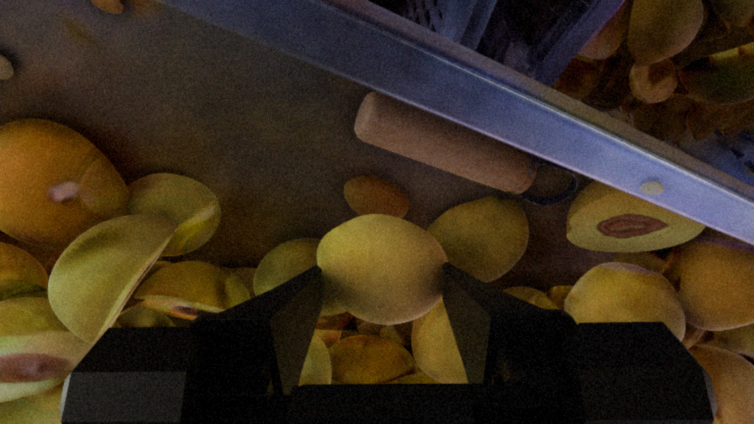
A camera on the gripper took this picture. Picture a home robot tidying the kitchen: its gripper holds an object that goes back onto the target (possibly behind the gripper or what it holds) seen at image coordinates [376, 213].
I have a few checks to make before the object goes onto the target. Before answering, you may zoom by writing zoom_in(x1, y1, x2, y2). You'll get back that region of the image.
zoom_in(270, 150, 500, 380)
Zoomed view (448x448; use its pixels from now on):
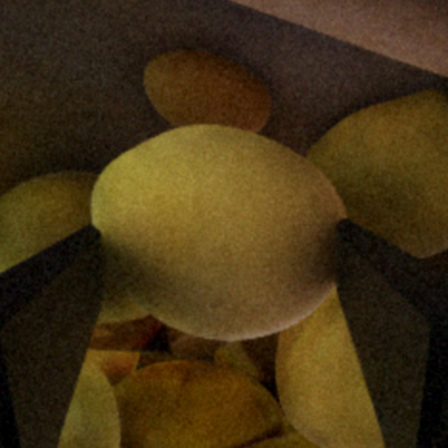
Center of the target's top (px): [208, 123]
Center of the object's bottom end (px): [220, 224]
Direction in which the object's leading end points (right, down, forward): [-0.01, -0.57, 0.82]
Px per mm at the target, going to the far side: 2.4
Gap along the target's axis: 32 mm
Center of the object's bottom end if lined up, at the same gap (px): [210, 211]
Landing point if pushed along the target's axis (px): [217, 136]
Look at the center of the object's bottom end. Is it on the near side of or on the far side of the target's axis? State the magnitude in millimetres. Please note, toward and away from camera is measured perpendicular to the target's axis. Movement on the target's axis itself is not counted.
Far side, 6 mm
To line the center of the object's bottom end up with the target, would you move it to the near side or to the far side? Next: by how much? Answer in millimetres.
Near side, 6 mm
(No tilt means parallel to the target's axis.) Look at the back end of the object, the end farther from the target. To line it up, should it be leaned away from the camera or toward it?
Away
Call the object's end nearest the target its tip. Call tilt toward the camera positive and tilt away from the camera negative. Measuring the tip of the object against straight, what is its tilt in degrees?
-10.7°
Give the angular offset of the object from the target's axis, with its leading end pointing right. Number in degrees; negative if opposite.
0.3
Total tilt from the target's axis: 10.7 deg
